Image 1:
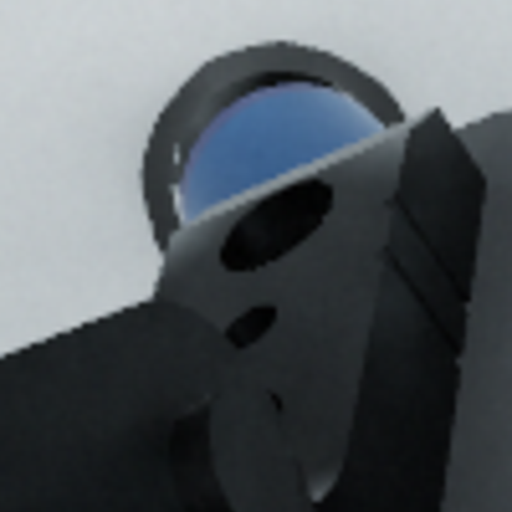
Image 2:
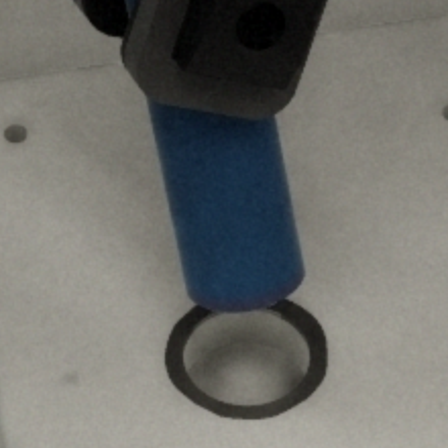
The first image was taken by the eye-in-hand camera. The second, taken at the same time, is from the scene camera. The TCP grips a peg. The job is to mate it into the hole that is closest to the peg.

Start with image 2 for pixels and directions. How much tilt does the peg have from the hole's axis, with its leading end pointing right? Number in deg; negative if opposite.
10.6
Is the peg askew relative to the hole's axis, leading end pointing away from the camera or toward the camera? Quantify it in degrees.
toward, 20.0°
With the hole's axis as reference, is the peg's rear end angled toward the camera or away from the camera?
away
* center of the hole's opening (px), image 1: (280, 180)
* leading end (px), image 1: (286, 187)
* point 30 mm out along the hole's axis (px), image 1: (288, 202)
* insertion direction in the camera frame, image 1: [-0.03, -0.09, 1.00]
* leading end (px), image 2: (246, 283)
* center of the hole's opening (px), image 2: (246, 355)
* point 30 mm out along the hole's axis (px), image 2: (249, 212)
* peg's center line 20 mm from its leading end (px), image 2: (220, 152)
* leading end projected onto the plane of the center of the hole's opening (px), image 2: (244, 356)
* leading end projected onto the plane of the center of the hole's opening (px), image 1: (283, 177)
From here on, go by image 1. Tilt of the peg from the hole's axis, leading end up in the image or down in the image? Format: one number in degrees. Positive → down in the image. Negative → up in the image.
-16.3
